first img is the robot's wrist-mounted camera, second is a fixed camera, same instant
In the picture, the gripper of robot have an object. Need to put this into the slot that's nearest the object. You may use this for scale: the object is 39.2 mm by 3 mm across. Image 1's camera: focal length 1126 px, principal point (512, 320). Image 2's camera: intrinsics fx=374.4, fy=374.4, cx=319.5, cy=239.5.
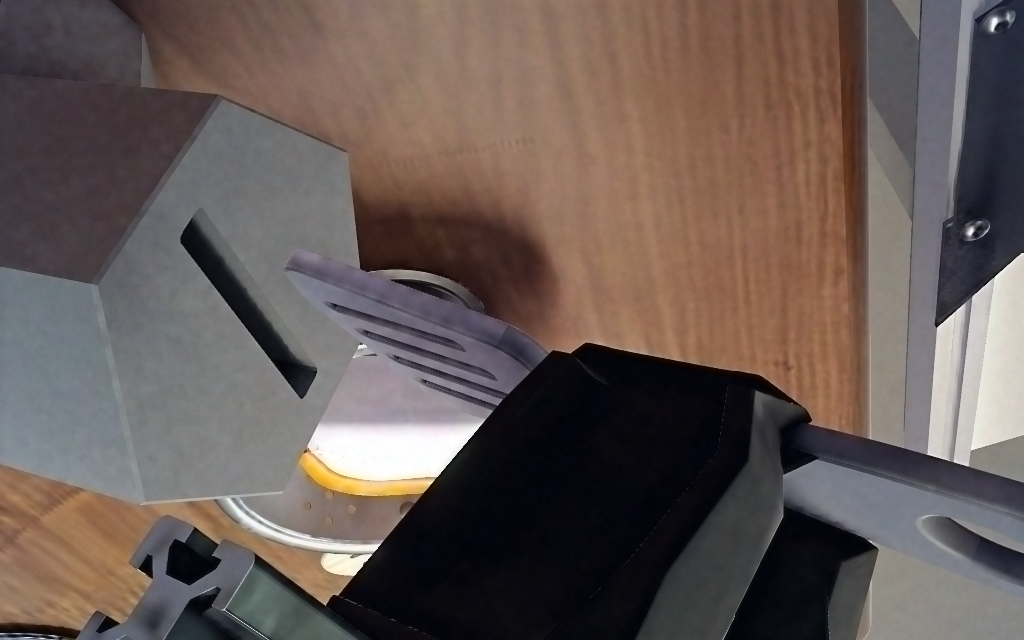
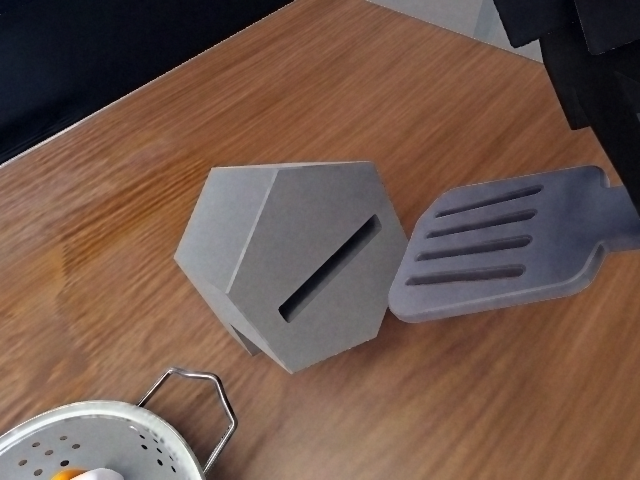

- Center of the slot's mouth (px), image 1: (255, 311)
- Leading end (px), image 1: (354, 326)
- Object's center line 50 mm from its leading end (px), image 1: (650, 423)
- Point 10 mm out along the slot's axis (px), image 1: (310, 322)
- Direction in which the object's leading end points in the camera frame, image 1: [-0.72, -0.20, 0.66]
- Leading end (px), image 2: (406, 253)
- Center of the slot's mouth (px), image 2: (334, 265)
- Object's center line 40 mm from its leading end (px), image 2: (601, 221)
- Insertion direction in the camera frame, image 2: [-0.59, -0.15, 0.79]
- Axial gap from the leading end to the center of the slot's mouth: 22.8 mm
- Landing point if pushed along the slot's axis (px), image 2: (346, 239)
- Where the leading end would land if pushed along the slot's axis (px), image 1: (221, 301)
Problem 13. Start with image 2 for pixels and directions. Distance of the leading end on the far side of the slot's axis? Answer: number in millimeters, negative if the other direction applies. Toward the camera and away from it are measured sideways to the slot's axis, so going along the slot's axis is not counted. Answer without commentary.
1.7
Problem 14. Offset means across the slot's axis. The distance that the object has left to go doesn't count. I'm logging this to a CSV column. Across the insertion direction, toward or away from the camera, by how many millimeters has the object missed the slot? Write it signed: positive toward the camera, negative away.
-1.7
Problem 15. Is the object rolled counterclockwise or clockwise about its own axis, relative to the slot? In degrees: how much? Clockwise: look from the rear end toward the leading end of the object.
Counterclockwise, 8.0°
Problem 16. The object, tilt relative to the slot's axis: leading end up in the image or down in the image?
Down
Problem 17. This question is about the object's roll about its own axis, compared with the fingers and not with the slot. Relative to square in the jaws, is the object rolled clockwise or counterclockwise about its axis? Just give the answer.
Counterclockwise
